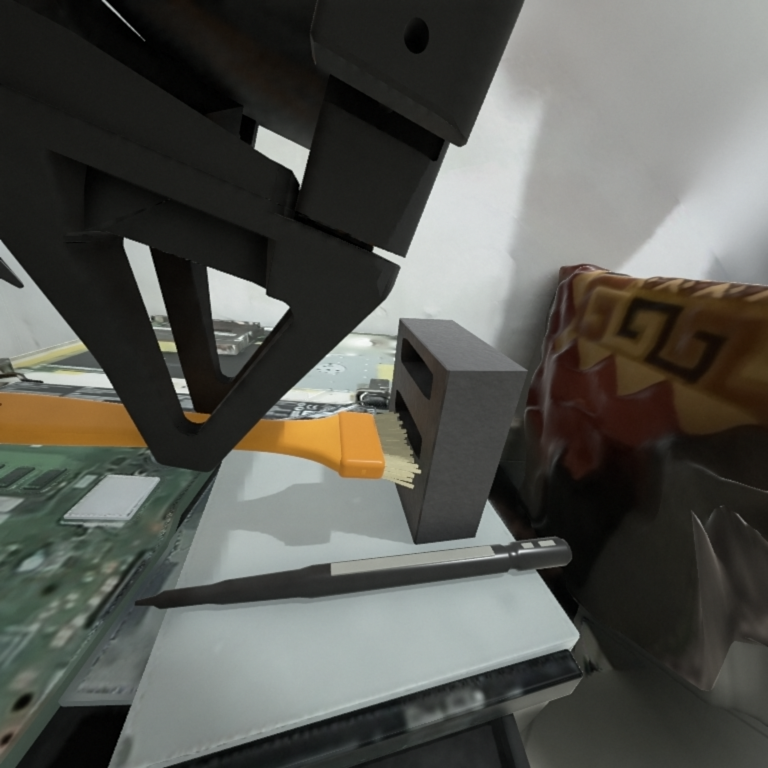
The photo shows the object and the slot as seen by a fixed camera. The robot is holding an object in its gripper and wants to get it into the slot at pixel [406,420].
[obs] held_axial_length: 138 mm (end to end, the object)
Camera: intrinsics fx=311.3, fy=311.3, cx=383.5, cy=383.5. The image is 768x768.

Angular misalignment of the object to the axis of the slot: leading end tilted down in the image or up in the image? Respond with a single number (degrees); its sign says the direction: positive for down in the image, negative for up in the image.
7

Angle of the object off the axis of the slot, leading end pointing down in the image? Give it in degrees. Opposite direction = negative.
7

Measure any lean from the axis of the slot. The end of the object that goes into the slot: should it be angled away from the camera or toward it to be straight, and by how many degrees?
Toward the camera, 3°

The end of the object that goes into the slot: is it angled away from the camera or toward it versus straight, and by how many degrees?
Away from the camera, 3°

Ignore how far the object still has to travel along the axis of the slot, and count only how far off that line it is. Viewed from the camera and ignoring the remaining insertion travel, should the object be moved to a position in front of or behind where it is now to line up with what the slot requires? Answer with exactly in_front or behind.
behind

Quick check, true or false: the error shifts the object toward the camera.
True

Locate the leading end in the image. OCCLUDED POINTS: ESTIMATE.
(406, 445)

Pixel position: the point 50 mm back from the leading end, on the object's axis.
(266, 434)

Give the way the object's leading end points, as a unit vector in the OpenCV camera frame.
[0.96, 0.12, 0.24]

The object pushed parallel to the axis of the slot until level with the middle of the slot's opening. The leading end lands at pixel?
(415, 445)

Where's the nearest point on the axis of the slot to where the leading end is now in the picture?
(398, 420)

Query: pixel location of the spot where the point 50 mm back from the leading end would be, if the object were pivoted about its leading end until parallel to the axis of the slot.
(266, 452)

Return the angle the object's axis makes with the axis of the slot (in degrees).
7°
